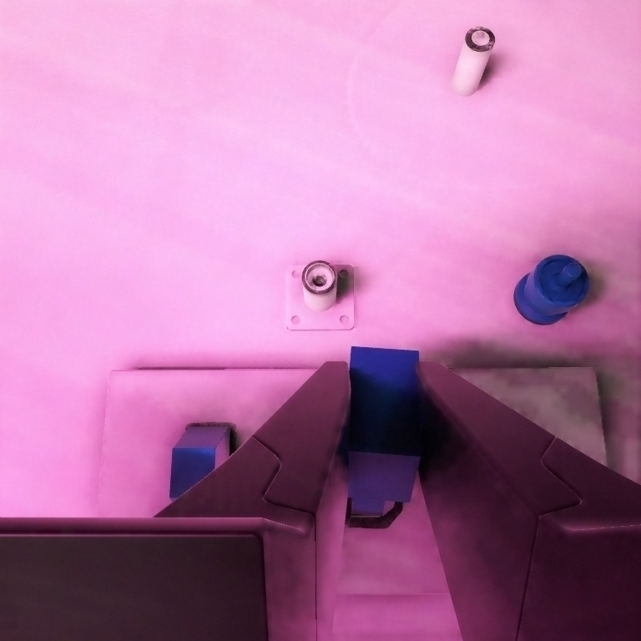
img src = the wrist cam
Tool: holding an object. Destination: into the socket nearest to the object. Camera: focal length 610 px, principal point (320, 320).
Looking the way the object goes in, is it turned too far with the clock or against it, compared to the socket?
With it

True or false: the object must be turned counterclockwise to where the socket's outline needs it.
True

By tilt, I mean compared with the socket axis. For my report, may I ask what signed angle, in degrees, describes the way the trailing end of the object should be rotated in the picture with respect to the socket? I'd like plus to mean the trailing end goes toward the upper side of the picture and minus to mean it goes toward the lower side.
-27°

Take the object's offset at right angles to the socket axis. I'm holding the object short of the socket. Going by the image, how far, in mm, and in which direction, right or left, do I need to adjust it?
0.8 mm, right

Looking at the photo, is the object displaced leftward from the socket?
Yes
